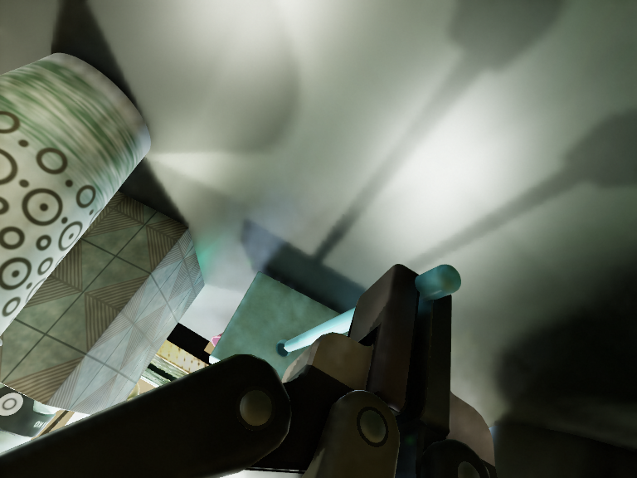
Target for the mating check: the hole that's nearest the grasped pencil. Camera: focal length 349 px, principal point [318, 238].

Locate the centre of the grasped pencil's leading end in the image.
[285, 348]

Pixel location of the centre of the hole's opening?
[283, 347]

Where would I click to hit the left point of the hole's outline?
[275, 347]

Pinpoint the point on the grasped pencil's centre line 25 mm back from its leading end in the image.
[293, 344]

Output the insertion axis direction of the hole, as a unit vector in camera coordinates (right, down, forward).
[-0.28, 0.44, 0.85]

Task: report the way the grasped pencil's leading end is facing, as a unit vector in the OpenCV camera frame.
[-0.30, 0.37, 0.88]

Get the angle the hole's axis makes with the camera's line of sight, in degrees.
14.6 deg

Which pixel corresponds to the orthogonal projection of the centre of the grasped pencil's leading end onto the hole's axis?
[284, 347]

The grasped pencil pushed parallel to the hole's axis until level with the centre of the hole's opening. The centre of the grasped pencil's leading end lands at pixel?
[284, 348]

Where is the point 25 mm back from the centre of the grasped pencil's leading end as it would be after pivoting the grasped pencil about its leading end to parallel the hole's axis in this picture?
[293, 341]

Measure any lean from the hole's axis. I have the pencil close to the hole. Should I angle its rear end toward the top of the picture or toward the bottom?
Top

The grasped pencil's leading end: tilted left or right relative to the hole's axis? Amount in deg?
left, 0.8 deg

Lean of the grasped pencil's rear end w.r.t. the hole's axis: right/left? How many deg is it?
right, 0.8 deg
